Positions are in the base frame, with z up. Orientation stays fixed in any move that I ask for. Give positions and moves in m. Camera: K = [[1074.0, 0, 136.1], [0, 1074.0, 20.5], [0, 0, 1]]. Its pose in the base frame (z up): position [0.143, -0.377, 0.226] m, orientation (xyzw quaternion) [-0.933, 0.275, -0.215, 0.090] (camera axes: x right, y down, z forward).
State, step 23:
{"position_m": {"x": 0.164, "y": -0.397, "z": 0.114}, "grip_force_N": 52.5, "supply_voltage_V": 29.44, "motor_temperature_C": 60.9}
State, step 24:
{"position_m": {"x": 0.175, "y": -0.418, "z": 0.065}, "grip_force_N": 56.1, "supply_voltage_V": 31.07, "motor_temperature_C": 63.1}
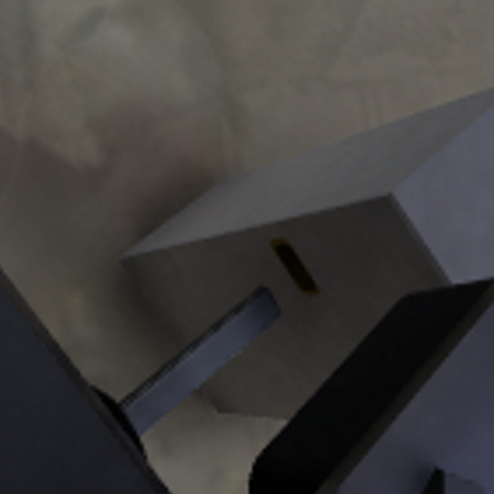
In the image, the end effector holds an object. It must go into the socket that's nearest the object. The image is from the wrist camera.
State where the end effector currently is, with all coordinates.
{"x": 0.175, "y": -0.418, "z": 0.065}

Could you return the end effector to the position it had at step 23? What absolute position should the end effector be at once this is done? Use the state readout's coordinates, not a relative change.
{"x": 0.164, "y": -0.397, "z": 0.114}
